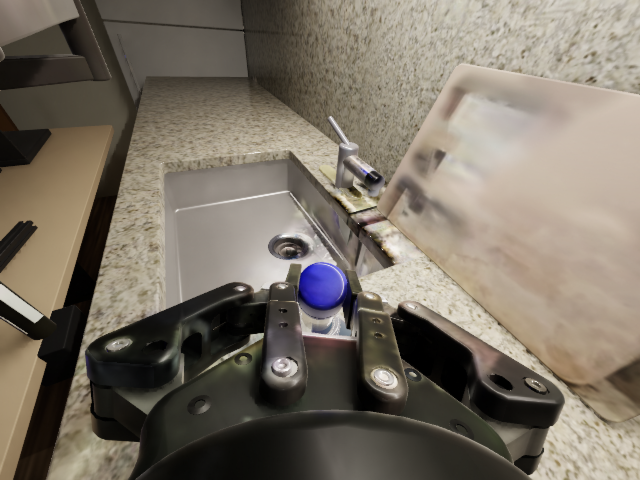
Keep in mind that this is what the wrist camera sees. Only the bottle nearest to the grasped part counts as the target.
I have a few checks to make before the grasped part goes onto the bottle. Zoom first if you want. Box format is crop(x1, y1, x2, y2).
crop(270, 250, 370, 350)
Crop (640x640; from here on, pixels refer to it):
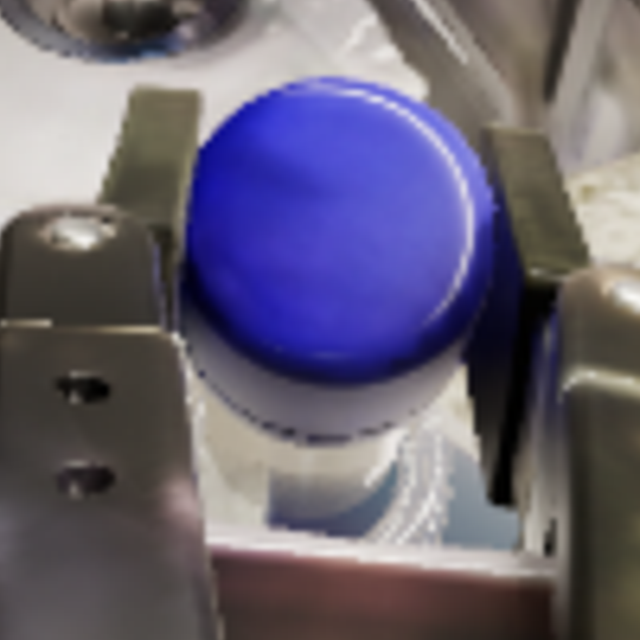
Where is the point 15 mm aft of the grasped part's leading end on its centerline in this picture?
[333, 245]
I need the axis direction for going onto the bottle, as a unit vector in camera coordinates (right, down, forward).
[-0.07, 0.75, 0.66]
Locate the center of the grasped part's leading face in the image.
[324, 297]
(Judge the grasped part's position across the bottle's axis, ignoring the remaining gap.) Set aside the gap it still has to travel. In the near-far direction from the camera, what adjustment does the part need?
Move it nearer the camera.
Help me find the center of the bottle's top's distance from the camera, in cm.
17.0 cm
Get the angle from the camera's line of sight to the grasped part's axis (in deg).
19
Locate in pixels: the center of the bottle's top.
[312, 344]
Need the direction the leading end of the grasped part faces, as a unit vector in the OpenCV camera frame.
[-0.06, 0.52, 0.85]
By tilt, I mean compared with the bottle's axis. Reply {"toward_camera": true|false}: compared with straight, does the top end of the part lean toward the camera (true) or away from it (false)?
{"toward_camera": true}
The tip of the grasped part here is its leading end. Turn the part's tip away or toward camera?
toward
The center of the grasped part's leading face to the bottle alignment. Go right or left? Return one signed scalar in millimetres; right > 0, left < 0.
-0.7
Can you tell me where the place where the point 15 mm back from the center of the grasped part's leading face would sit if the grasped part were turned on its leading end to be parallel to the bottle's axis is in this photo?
[335, 204]
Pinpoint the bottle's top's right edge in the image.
[432, 359]
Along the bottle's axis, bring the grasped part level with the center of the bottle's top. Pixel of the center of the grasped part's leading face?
[320, 331]
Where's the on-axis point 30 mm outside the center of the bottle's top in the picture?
[333, 156]
